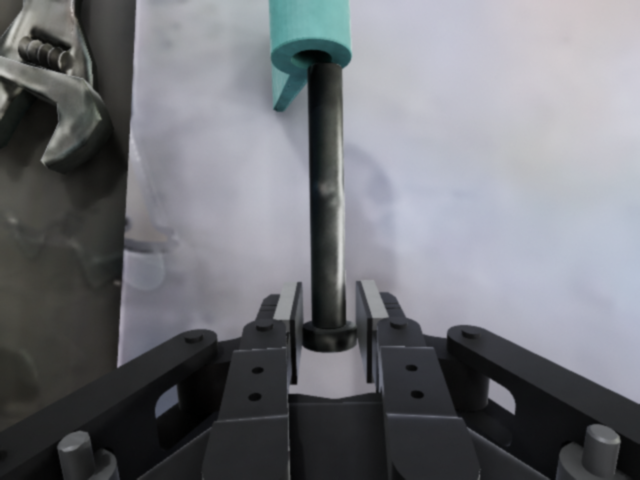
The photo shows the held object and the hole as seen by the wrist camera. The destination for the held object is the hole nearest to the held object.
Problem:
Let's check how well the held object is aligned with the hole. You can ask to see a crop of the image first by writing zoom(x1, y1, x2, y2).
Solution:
zoom(240, 40, 420, 220)
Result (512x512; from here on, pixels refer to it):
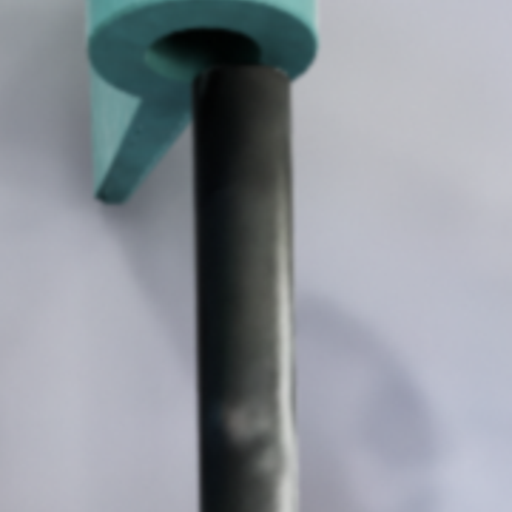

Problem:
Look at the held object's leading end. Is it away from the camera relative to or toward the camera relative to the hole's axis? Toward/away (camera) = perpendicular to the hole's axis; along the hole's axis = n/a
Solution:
away

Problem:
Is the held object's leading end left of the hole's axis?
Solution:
no

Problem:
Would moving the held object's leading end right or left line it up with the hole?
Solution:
left

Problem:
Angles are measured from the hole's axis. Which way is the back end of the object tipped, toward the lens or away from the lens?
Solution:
Away from the lens

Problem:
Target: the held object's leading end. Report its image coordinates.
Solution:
[241, 80]

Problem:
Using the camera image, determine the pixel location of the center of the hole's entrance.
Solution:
[203, 56]

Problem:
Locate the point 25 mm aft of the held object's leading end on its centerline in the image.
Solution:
[244, 270]

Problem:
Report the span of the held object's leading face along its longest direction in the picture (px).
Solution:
100

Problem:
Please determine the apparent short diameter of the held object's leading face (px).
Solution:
38

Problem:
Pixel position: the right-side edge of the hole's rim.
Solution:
[261, 53]

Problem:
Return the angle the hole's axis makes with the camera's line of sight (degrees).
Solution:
64

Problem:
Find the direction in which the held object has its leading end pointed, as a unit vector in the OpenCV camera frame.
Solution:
[-0.02, -1.00, -0.05]

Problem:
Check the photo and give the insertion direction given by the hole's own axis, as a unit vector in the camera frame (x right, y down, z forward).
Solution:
[-0.04, -1.00, 0.03]

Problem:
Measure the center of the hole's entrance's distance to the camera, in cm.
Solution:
16.4 cm

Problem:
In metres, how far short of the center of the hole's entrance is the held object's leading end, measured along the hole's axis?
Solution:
0.0016 m

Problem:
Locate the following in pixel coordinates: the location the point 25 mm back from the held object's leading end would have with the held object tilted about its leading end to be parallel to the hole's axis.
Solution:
[249, 266]

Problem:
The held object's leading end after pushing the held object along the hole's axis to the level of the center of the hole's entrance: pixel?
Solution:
[240, 68]

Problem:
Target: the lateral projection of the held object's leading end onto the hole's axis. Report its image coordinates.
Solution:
[204, 68]
